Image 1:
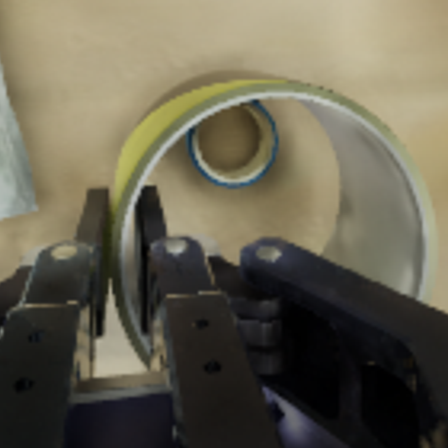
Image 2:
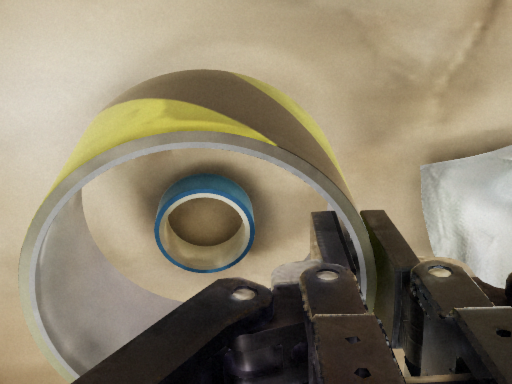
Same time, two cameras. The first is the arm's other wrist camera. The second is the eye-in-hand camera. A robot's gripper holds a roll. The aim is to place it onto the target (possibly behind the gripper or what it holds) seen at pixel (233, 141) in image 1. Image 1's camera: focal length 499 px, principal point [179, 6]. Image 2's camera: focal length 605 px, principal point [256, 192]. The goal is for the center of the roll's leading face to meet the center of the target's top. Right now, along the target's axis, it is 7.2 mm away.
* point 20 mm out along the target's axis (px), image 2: [203, 267]
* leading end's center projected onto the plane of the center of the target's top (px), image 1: [231, 184]
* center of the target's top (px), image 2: [204, 232]
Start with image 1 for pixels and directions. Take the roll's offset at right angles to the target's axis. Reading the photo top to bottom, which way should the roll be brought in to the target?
Toward the top
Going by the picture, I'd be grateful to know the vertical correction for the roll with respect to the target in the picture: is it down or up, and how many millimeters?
Up, 16 mm
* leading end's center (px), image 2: [206, 202]
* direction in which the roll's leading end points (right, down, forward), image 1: [-0.10, 0.06, 0.99]
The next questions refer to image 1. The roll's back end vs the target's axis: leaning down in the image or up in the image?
down
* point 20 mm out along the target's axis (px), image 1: [245, 149]
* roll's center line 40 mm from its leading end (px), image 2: [202, 270]
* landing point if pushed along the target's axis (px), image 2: [206, 191]
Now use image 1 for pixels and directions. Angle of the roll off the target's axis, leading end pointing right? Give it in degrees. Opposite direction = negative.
0
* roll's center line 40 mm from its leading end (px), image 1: [266, 232]
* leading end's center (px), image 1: [235, 189]
